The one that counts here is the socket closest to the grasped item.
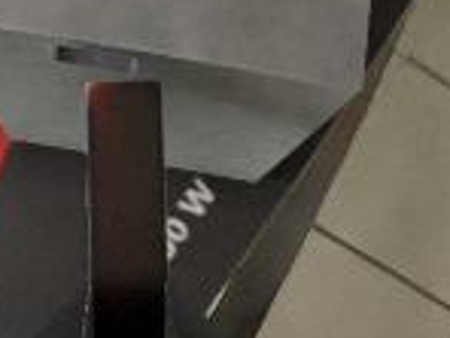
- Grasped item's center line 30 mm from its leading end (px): (128, 308)
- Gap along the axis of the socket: 3.8 mm
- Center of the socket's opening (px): (93, 59)
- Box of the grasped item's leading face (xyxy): [85, 78, 162, 92]
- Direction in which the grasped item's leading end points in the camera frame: [-0.01, -0.99, 0.13]
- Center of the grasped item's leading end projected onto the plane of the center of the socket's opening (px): (128, 59)
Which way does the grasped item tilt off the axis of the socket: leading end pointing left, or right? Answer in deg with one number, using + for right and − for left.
-11
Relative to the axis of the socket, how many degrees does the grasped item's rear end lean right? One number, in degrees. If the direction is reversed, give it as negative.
11
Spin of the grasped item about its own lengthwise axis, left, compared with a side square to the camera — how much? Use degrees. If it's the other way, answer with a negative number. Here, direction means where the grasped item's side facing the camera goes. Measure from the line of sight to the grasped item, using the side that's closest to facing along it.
-1
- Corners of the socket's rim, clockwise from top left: (50, 43), (136, 58), (134, 74), (54, 61)
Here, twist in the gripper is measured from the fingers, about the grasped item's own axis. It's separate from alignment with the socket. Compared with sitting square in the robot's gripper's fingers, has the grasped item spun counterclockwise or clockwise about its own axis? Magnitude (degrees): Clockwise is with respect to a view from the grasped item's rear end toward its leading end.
Clockwise, 1°
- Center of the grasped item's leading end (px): (123, 85)
